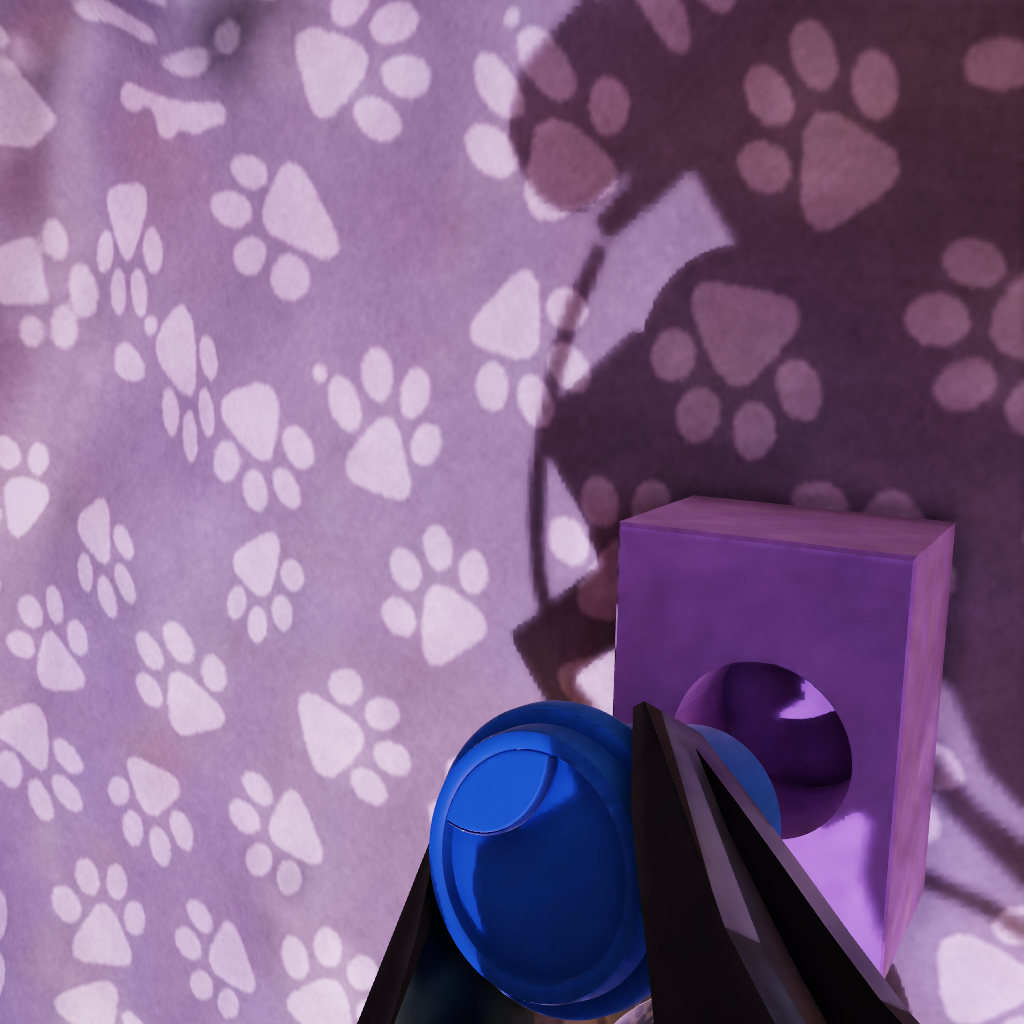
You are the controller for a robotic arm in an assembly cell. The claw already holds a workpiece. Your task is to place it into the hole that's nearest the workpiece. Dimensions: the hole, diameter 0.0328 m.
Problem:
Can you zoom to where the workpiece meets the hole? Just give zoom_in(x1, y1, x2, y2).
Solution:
zoom_in(410, 460, 950, 1000)
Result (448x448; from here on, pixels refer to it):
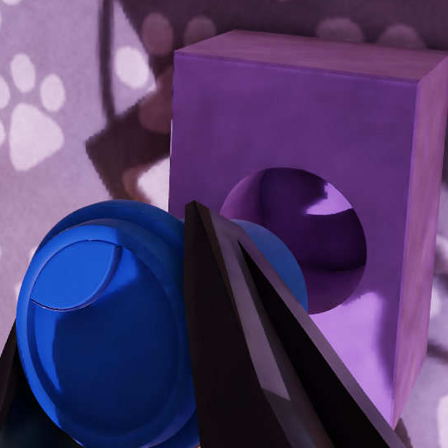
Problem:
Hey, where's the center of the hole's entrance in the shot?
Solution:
(289, 241)
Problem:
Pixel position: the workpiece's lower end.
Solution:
(242, 293)
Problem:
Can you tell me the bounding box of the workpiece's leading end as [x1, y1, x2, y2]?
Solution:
[179, 219, 311, 369]
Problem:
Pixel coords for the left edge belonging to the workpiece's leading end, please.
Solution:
(179, 276)
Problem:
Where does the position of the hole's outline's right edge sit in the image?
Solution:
(366, 256)
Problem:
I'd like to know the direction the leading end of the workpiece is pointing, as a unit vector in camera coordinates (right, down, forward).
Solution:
[0.61, 0.07, 0.79]
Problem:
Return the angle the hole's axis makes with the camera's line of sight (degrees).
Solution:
27°
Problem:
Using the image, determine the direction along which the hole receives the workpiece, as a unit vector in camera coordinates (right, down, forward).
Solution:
[0.50, -0.14, 0.85]
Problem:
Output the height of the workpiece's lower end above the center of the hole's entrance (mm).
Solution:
33 mm
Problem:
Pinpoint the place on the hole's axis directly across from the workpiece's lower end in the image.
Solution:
(233, 297)
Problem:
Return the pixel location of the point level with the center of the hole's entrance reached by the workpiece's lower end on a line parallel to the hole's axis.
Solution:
(296, 237)
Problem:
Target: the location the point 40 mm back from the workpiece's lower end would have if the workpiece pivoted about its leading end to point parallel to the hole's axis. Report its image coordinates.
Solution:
(144, 393)
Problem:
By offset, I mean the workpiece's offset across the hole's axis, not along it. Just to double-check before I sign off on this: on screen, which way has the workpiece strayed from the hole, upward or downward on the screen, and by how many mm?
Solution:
Upward, 1 mm
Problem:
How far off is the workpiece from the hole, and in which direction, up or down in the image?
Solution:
1 mm up
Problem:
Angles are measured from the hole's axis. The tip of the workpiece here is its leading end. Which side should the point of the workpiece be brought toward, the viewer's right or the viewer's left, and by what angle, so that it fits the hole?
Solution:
The viewer's left, 8°
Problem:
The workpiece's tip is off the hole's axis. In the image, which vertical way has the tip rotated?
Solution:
Down
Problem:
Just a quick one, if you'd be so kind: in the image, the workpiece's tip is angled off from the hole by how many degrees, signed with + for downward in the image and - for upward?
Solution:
+12°
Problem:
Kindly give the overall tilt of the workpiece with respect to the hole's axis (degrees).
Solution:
14°
